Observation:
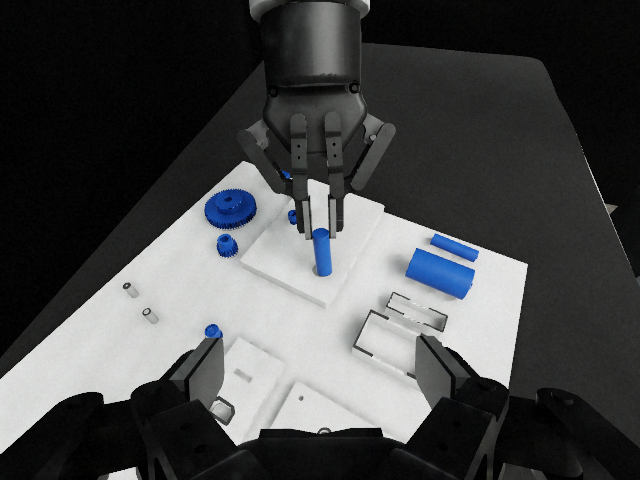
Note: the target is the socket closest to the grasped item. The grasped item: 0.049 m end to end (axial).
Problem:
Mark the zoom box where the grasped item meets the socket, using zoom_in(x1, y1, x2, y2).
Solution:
zoom_in(280, 190, 380, 290)
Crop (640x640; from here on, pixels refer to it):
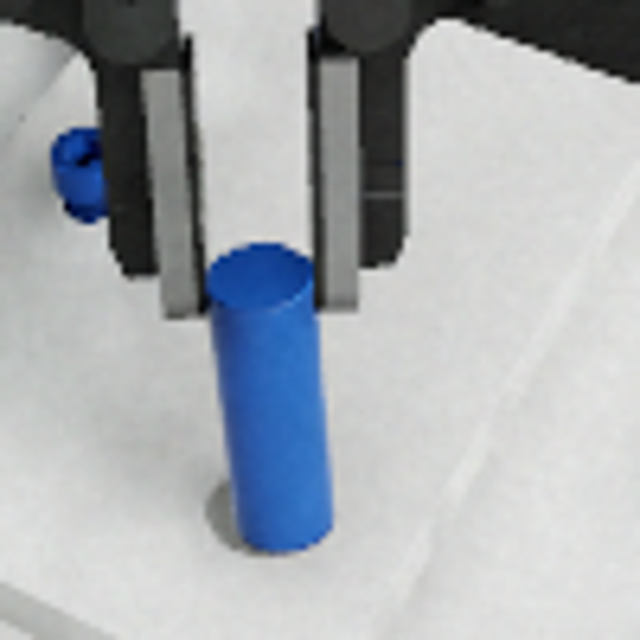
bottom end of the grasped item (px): (285, 520)
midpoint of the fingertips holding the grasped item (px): (258, 248)
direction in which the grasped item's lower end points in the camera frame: [0.09, 0.77, 0.63]
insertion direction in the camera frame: [0.00, 0.63, 0.78]
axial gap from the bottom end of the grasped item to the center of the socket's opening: 4.9 mm
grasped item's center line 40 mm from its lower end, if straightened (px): (287, 363)
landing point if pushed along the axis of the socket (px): (284, 537)

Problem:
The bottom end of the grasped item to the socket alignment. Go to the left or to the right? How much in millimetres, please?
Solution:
left, 4.0 mm

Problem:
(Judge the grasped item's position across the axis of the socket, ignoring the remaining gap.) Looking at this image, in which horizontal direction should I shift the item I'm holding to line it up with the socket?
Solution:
To the left.

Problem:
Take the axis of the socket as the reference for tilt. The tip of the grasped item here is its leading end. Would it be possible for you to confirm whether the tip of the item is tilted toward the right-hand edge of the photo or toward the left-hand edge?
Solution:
It is tilted toward the right-hand edge.

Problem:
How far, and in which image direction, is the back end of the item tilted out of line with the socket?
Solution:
5.0° to the left

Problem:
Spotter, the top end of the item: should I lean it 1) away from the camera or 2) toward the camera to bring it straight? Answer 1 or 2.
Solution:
2

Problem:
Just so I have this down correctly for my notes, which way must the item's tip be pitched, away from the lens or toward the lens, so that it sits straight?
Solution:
Away

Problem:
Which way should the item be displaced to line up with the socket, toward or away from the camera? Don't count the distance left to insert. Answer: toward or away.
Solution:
away

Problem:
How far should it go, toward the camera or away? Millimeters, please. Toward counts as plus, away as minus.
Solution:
-4.9 mm
